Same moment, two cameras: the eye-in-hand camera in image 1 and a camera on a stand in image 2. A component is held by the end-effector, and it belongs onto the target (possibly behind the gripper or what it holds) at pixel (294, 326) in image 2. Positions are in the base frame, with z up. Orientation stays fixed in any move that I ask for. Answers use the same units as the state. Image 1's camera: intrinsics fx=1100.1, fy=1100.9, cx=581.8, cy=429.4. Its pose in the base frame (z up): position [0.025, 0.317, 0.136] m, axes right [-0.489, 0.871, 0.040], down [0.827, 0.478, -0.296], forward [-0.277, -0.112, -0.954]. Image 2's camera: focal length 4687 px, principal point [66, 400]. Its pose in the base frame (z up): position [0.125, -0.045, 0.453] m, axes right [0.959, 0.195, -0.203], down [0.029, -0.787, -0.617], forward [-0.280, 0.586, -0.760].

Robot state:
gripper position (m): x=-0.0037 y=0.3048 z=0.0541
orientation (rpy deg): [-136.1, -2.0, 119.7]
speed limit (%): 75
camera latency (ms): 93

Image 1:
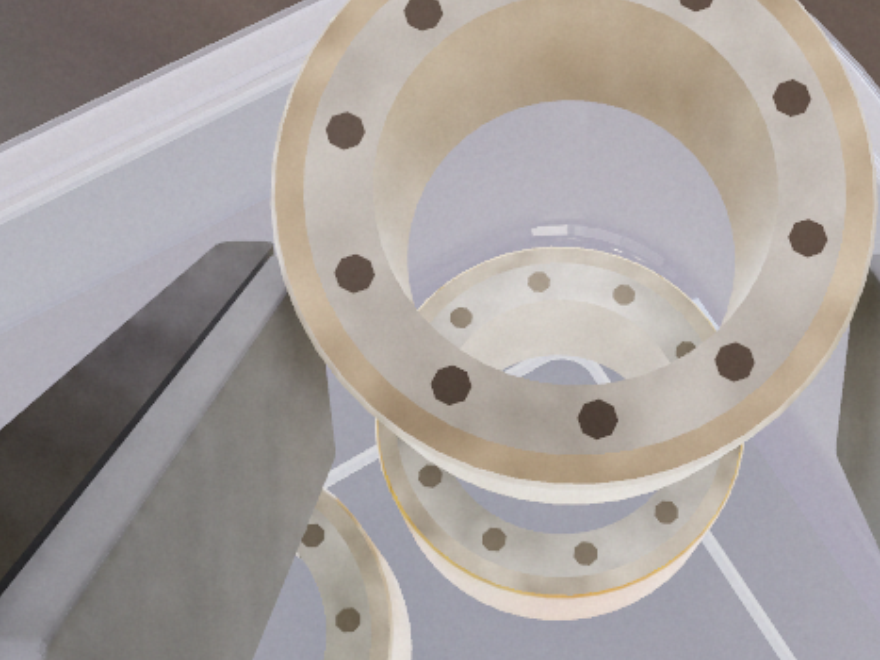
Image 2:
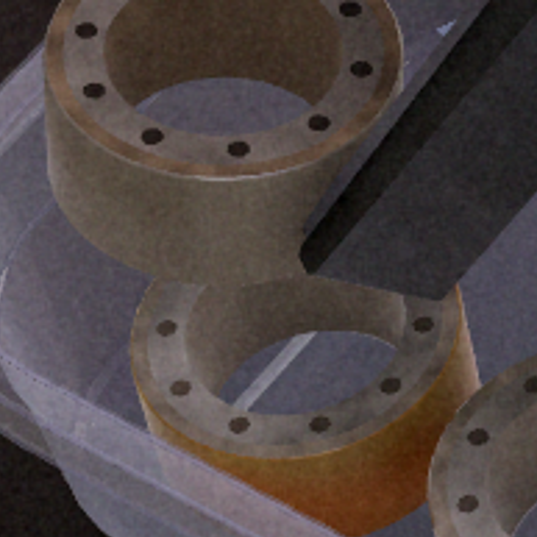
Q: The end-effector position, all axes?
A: x=-0.0037 y=0.3048 z=0.0541

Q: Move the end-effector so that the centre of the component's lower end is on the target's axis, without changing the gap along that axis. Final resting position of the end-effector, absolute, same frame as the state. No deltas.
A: x=-0.0010 y=0.3061 z=0.0541

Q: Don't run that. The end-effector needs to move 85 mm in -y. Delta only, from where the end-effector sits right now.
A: x=0.0000 y=-0.0850 z=0.0000
